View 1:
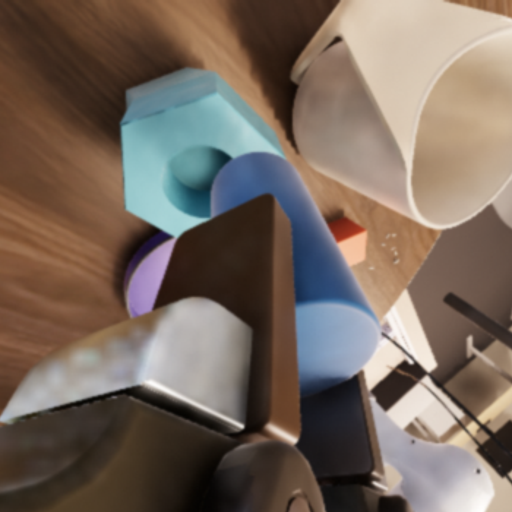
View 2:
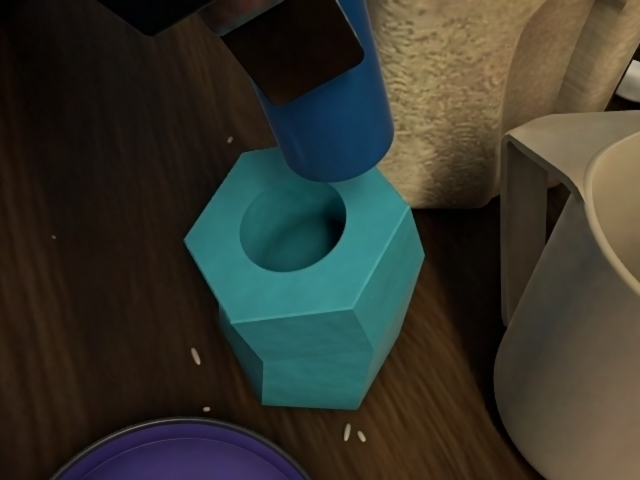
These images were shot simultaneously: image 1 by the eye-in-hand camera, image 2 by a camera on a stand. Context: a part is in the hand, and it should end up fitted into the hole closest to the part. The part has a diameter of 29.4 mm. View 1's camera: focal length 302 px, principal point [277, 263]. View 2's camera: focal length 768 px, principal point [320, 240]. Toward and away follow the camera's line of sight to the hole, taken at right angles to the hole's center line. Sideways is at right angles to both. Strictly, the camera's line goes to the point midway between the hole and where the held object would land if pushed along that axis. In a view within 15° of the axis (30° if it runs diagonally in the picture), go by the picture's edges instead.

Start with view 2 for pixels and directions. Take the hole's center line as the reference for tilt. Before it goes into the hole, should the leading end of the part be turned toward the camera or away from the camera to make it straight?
away
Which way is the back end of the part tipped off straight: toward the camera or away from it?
The back end is tipped away from the camera.
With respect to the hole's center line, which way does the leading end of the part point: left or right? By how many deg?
Left, 3°
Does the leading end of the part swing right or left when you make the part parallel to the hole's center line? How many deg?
Right, 3°
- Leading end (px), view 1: [258, 196]
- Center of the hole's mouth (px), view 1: [204, 185]
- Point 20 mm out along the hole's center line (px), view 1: [203, 214]
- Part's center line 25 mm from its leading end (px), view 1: [270, 242]
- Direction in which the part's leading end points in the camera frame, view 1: [-0.18, -0.64, 0.75]
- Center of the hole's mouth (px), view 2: [292, 223]
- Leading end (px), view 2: [338, 139]
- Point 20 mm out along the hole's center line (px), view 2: [270, 183]
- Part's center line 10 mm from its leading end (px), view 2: [329, 112]
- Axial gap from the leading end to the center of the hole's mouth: 27 mm
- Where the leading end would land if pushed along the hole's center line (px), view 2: [361, 198]
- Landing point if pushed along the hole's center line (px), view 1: [249, 158]
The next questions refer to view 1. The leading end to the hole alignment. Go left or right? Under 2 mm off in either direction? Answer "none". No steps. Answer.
Left
